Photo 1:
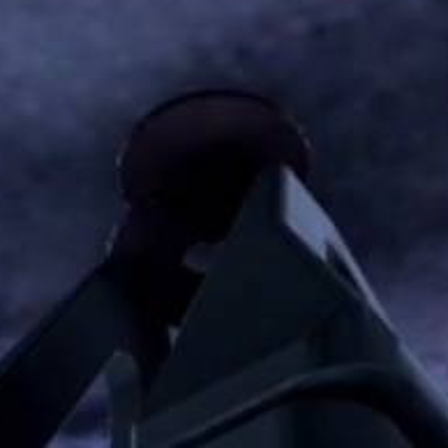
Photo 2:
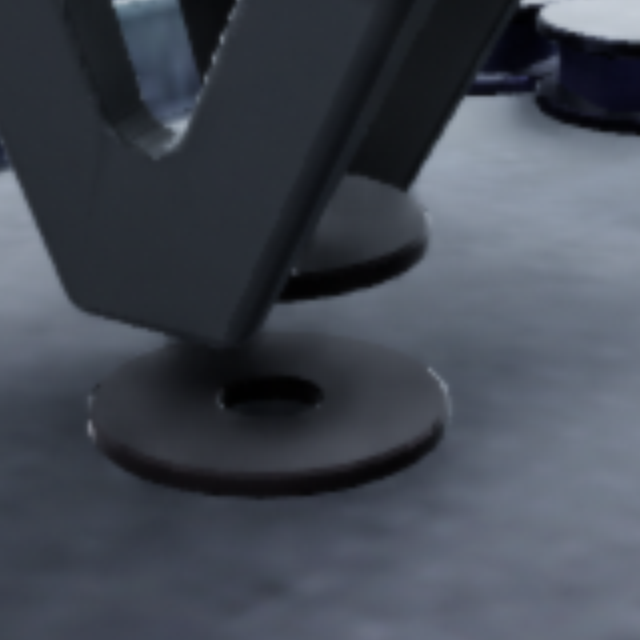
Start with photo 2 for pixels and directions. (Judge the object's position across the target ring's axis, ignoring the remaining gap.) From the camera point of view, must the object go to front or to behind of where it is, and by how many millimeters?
To front, 5.3 mm
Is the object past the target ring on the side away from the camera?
Yes
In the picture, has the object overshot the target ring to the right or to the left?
It has overshot to the left.
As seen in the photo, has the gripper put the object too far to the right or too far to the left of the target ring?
It has put it too far to the left.
